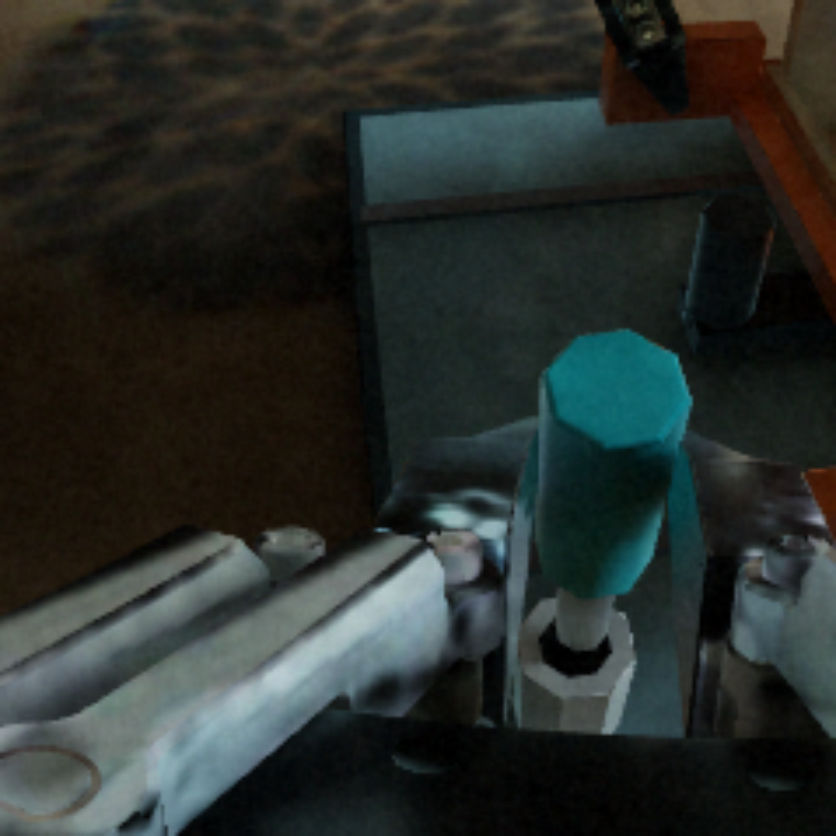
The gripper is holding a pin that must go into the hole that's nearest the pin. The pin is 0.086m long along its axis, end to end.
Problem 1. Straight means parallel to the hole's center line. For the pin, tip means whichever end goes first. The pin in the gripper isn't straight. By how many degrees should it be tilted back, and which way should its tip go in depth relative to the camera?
5°, tip toward the camera
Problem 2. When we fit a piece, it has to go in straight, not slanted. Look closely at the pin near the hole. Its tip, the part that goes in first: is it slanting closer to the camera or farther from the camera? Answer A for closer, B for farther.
B
